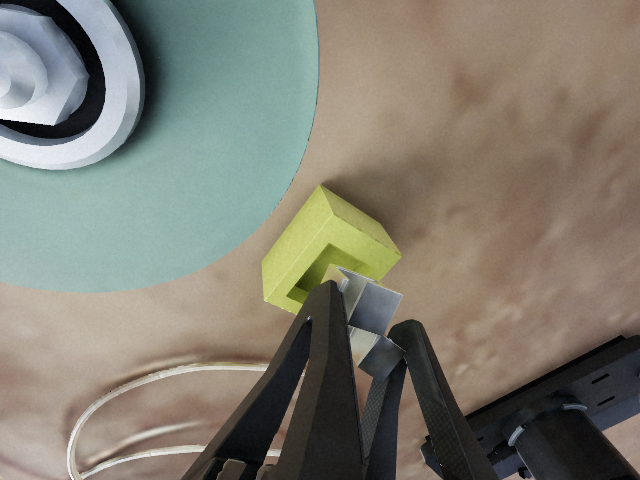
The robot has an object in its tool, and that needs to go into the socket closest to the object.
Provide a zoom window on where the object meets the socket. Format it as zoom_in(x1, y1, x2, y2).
zoom_in(260, 210, 430, 380)
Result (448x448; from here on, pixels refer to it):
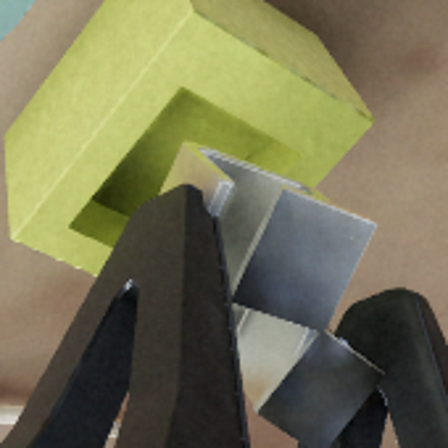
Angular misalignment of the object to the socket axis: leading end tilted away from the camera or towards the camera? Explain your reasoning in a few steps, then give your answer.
Leading end at [204, 252]
20 mm back along its center line: [257, 315]
If it were straight, that would be at [235, 347]
The difference has a component of 18.8 px towards the camera
At about 5.02 px/mm, that's 18.8 / 5.02 = 3.7 mm
Its back end leans asin(3.7 / 20) = 11° that way, so its leading end points away from the camera
Answer: Away
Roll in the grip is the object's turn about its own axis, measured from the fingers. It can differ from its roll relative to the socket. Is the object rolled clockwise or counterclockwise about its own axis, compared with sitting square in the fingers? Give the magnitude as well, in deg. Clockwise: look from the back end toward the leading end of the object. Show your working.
Across its leading end, its midline runs from [162, 340] to [246, 161]
Square in the fingers, that would run from [152, 337] to [256, 165]
So it's rolled about 7° counterclockwise
Answer: Counterclockwise, 7°
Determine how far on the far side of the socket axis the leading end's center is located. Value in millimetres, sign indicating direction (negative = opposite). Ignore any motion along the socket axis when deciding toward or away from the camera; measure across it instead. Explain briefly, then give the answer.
Leading end at [204, 252], socket at [185, 190]
Gap along the axis ≈ 16.5 mm
Pushed straight in, it lands at [183, 188]
Its miss has a component of 2.5 px towards the camera
Scale that way ≈ 4.53 px/mm
Offset = 2.5 / 4.53 = 0.6 mm
Answer: -0.6
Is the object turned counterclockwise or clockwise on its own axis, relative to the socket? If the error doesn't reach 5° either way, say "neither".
Counterclockwise
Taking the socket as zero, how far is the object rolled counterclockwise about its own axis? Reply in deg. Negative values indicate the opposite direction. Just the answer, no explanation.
+8
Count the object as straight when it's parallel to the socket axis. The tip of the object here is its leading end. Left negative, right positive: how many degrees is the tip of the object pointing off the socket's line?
-12°
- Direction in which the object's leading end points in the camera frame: [-0.32, -0.26, 0.91]
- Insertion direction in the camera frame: [-0.18, -0.50, 0.85]
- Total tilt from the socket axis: 16°
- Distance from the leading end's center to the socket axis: 0.6 mm
